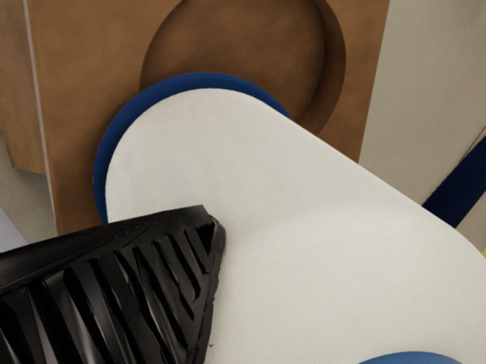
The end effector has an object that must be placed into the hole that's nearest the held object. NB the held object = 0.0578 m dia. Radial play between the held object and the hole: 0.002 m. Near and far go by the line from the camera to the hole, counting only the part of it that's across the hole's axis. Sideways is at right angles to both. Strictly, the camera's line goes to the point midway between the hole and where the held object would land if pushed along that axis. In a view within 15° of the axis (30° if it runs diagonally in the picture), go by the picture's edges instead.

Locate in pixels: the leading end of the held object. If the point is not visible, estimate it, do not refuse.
(202, 177)
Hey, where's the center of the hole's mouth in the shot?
(248, 85)
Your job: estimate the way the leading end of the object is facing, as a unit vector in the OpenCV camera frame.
[-0.26, -0.32, 0.91]
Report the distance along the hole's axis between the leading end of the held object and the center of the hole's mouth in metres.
0.0118 m
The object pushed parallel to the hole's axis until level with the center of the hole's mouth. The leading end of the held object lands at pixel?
(190, 157)
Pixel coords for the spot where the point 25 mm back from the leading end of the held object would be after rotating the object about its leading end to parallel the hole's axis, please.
(234, 230)
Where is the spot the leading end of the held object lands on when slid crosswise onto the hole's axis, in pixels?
(265, 101)
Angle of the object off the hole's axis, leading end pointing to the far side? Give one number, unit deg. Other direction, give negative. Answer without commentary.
14
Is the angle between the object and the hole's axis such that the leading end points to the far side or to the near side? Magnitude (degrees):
Far side, 14°
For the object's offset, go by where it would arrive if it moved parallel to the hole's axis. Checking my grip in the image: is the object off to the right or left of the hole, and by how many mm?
Left, 25.9 mm
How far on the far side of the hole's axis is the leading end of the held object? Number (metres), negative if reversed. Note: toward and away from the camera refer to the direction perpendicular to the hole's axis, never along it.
0.0068
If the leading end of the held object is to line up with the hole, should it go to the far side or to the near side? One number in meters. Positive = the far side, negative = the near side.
-0.0068
